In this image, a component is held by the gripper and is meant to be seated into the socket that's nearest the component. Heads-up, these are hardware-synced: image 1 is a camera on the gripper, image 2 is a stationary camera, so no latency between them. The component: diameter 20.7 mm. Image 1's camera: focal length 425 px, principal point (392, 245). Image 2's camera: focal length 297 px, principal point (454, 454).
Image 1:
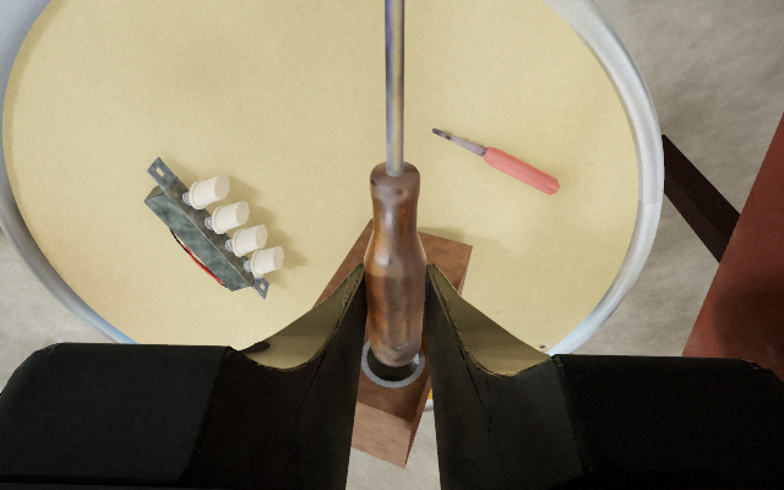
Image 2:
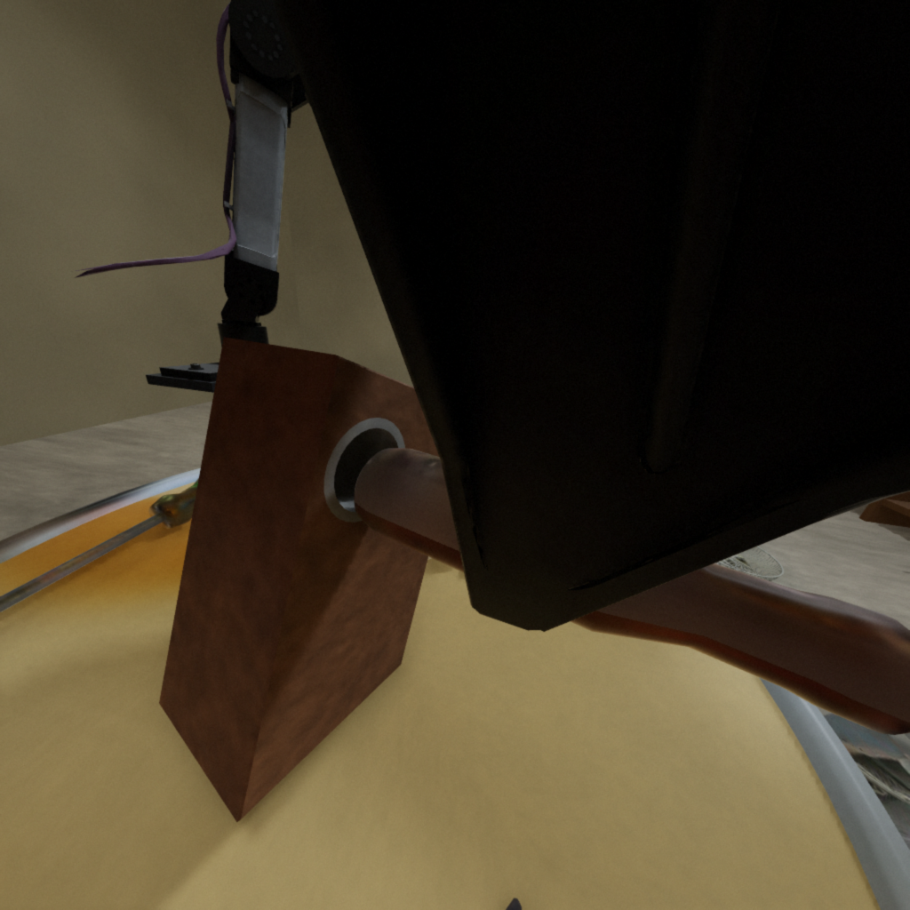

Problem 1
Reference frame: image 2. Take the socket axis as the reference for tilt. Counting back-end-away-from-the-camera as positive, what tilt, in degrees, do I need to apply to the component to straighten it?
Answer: -3 degrees
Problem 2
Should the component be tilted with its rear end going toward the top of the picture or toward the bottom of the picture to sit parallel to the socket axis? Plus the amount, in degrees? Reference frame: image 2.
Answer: down, 1°
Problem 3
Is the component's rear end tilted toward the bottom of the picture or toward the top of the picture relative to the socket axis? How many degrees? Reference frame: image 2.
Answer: up, 1°
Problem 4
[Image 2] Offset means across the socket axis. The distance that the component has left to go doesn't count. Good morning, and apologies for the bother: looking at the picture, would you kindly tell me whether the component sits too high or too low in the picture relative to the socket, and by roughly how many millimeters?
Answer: Too low, by 2 mm
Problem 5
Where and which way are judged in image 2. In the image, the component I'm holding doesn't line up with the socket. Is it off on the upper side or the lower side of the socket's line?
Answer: lower
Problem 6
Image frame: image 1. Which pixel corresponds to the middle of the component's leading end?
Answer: (395, 349)
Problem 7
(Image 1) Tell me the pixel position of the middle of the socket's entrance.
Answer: (392, 357)
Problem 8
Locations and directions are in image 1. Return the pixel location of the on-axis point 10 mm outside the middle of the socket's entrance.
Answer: (394, 343)
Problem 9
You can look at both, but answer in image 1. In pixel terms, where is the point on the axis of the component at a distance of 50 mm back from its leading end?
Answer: (395, 261)
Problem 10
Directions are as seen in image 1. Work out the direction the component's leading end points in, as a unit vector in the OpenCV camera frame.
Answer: [0.01, 0.75, 0.67]
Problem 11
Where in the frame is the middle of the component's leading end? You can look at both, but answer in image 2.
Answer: (377, 483)
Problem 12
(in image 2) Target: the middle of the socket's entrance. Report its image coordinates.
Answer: (370, 470)
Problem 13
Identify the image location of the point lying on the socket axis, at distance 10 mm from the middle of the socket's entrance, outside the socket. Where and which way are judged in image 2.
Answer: (402, 482)
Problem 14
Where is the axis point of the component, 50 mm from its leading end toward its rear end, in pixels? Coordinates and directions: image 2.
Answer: (598, 566)
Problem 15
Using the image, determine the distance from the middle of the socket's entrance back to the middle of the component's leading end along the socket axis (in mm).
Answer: 3 mm
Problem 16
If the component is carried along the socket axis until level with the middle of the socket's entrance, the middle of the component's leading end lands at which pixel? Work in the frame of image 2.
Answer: (368, 479)
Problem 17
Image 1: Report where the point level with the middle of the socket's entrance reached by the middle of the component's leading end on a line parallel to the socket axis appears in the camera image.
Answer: (394, 353)
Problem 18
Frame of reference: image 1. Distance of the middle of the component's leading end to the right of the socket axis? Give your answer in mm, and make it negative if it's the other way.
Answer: 1
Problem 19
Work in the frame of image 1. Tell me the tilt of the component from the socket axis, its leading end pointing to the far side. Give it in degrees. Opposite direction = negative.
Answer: 0
